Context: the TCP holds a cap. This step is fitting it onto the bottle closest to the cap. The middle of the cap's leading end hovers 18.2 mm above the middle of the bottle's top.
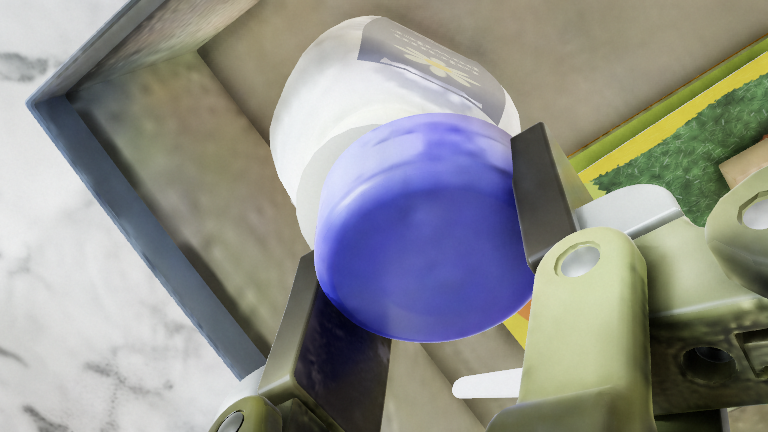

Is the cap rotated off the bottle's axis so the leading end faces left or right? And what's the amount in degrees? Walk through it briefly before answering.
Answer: Leading end at [428, 206]
10 mm back along its center line: [433, 242]
If it were straight, that would be at [427, 226]
The difference has a component of 7.8 px right
At about 5.92 px/mm, that's 7.8 / 5.92 = 1.3 mm
Its rear end leans asin(1.3 / 10) = 7° that way, so its leading end points left
So: Left, 7 degrees
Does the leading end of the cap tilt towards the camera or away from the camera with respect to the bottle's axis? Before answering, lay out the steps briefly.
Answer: Leading end at [428, 206]
10 mm back along its center line: [433, 242]
If it were straight, that would be at [427, 226]
The difference has a component of 15.8 px away from the camera
At about 5.46 px/mm, that's 15.8 / 5.46 = 2.9 mm
Its rear end leans asin(2.9 / 10) = 17° that way, so its leading end points towards the camera
So: Towards
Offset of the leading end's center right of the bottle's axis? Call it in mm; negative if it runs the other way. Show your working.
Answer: Leading end at [428, 206], bottle at [380, 207]
Gap along the axis ≈ 18.2 mm
Pushed straight on, it lands at [430, 175]
Its miss has a component of 44.7 px right
Scale that way ≈ 4.8 px/mm
Offset = 44.7 / 4.8 = 9.3 mm
So: +9.3
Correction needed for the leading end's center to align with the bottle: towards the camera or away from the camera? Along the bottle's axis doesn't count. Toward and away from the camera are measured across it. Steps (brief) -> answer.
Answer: Leading end at [428, 206], bottle at [380, 207]
Gap along the axis ≈ 18.2 mm
Pushed straight on, it lands at [430, 175]
Its miss has a component of 39.0 px towards the camera
Scale that way ≈ 4.53 px/mm
Offset = 39.0 / 4.53 = 8.6 mm
So: Away
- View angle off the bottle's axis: 21 degrees
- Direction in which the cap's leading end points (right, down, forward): [-0.02, -0.63, 0.78]
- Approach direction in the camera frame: [0.08, -0.36, 0.93]
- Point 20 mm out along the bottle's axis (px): [371, 245]
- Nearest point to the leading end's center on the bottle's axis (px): [372, 241]
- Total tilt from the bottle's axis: 19 degrees
